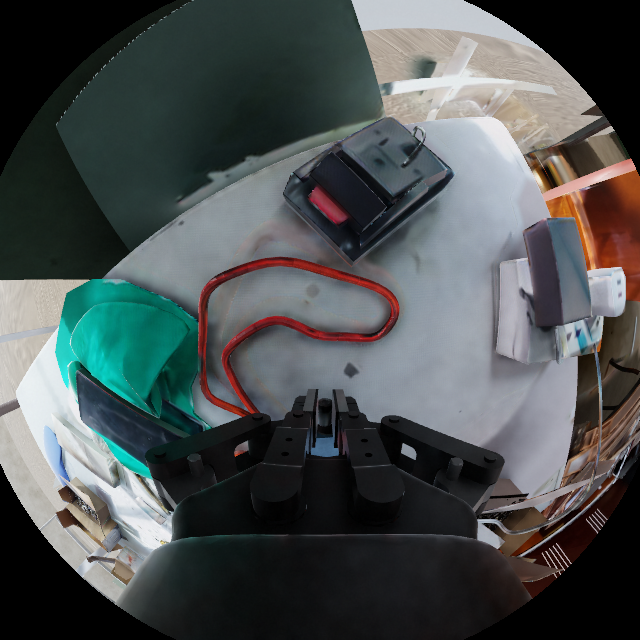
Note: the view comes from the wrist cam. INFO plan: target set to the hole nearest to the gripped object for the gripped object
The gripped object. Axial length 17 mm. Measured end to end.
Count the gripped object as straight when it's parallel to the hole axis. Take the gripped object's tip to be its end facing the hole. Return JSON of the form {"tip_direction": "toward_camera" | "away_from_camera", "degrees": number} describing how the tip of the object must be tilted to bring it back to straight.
{"tip_direction": "toward_camera", "degrees": 6.9}

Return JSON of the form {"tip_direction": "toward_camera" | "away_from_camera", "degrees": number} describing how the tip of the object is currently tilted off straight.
{"tip_direction": "away_from_camera", "degrees": 6.9}

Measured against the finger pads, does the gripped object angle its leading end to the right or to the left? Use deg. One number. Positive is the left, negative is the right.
0.1

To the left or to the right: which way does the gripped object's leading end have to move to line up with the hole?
right

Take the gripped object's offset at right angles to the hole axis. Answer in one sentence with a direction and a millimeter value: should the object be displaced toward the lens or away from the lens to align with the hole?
It should be displaced 2.4 mm toward the lens.

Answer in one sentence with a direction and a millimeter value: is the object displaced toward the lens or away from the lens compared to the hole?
It is displaced 2.4 mm away from the lens.
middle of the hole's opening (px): (327, 428)
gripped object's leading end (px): (324, 423)
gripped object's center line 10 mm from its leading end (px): (325, 411)
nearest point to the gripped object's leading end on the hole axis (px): (327, 425)
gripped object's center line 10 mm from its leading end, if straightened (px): (325, 410)
